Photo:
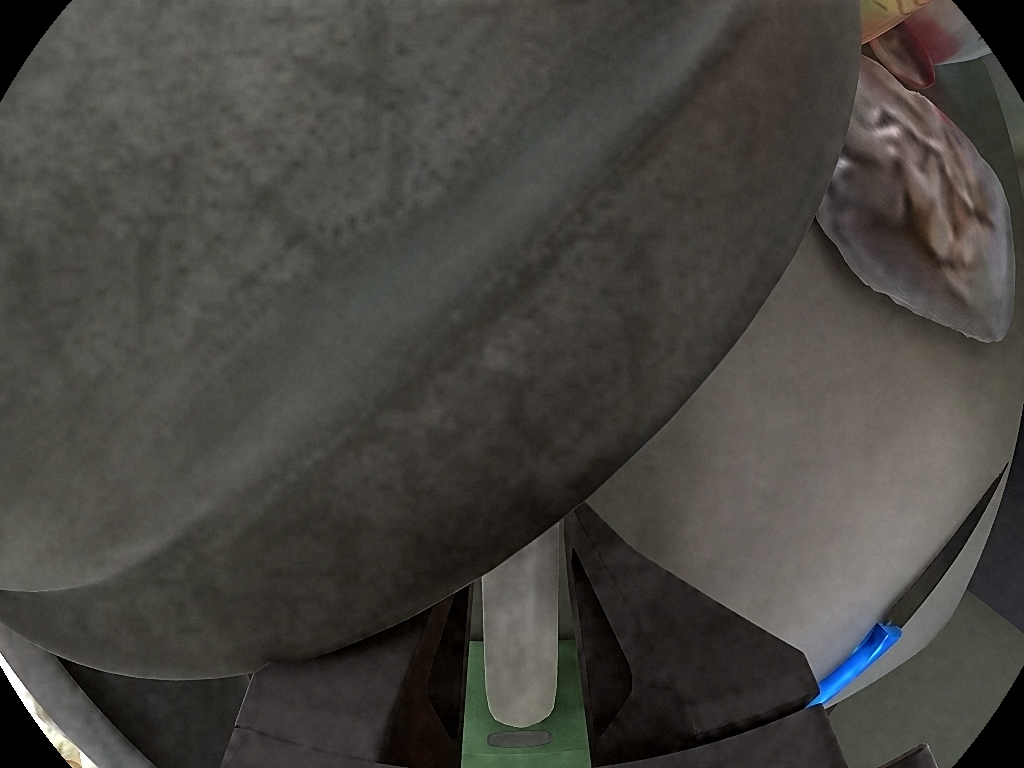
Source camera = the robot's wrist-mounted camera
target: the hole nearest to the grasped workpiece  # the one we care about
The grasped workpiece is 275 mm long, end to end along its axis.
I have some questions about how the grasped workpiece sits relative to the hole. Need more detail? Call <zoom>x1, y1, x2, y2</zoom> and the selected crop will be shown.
<zoom>410, 538, 640, 768</zoom>
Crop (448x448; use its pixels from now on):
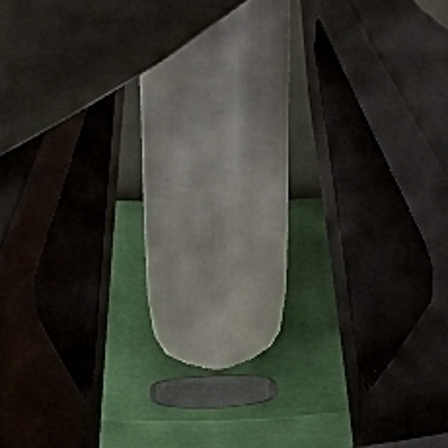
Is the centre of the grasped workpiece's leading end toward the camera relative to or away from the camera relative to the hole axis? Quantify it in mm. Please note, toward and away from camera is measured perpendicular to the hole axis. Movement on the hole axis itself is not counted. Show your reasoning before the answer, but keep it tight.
Leading end at [217, 354], hole at [214, 391]
Gap along the axis ≈ 18.3 mm
Pushed straight in, it lands at [213, 392]
Its miss has a component of 0.8 px toward the camera
Scale that way ≈ 3.43 px/mm
Offset = 0.8 / 3.43 = 0.2 mm
Answer: 0.2 mm toward
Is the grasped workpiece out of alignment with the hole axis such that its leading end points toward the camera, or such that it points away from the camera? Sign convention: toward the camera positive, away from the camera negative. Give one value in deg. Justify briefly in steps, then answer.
If it were straight, the grasped workpiece would be seen about 32° from end-on
It's seen about 31° from end-on
Its back end leans 32 - 31 = 1° toward the camera, so its leading end points away from the camera
Answer: -1
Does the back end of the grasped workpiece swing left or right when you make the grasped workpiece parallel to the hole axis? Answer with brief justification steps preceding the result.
Leading end at [217, 354]
50 mm back along its center line: [216, 213]
If it were straight, that would be at [232, 210]
The difference has a component of 15.4 px left
At about 5.84 px/mm, that's 15.4 / 5.84 = 2.6 mm
Its back end leans asin(2.6 / 50) = 3° that way, so its leading end points right
Answer: Right
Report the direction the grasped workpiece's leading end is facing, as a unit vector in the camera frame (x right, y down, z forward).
[0.02, 0.98, 0.19]
